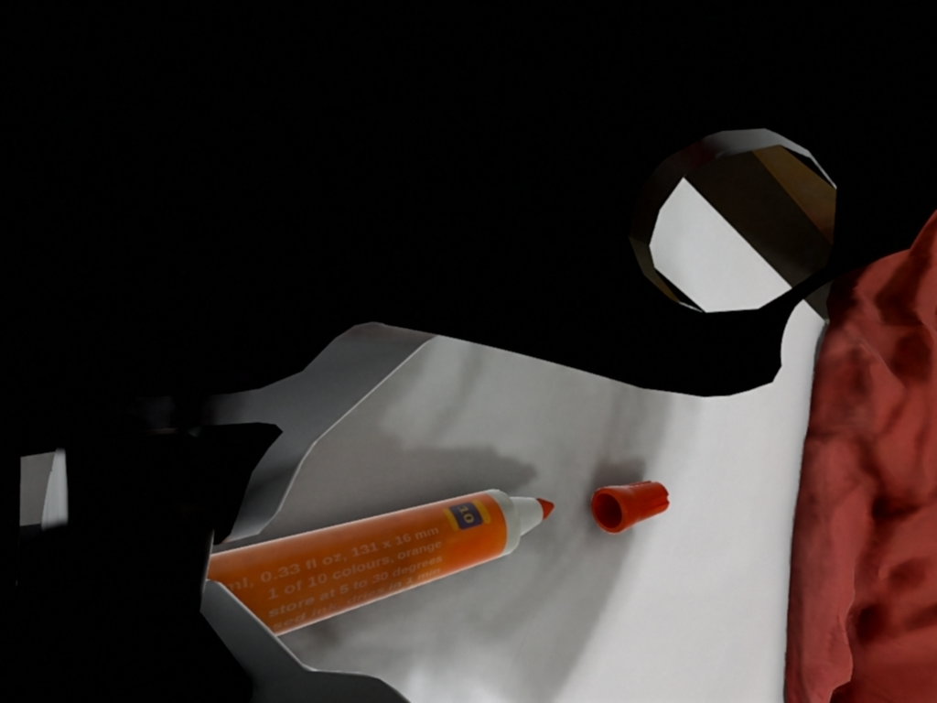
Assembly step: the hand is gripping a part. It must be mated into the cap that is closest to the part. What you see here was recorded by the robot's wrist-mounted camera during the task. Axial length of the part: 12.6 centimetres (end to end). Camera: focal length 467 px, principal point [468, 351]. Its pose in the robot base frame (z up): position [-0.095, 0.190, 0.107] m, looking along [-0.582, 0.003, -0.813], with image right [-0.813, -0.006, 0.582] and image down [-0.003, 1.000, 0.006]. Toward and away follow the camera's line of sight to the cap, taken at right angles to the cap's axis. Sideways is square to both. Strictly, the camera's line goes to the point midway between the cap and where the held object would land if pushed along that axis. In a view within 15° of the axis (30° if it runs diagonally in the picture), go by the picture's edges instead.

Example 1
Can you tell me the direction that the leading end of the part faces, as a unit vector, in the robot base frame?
[-1.00, 0.02, -0.07]
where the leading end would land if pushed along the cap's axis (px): [613, 489]
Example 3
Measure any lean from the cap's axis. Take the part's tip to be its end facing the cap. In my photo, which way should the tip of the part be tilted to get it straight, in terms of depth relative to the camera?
Toward the camera
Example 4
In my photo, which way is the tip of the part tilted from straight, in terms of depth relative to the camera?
Away from the camera
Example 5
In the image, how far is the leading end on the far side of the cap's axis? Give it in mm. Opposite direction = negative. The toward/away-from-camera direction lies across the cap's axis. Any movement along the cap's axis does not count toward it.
-5.4
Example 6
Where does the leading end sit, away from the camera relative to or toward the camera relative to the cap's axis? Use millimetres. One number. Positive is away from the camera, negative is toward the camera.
-5.4
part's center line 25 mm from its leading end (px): [490, 523]
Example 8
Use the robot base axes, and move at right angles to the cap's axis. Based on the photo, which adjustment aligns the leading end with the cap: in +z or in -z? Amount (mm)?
2.2 mm -z
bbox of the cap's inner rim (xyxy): [594, 493, 621, 528]
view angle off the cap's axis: 41 degrees
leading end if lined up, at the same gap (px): [547, 528]
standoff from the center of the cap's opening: 27.8 mm
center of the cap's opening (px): [607, 510]
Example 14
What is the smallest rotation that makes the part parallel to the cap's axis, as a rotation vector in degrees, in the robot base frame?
[0, 4, 1]
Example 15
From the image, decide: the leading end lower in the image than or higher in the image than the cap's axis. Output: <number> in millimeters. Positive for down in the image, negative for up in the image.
-5.8
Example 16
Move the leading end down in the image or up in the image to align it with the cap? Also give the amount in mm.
5.8 mm down
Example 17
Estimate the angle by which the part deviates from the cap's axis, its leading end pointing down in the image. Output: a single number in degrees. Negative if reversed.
-1
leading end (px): [553, 505]
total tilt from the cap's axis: 4 degrees
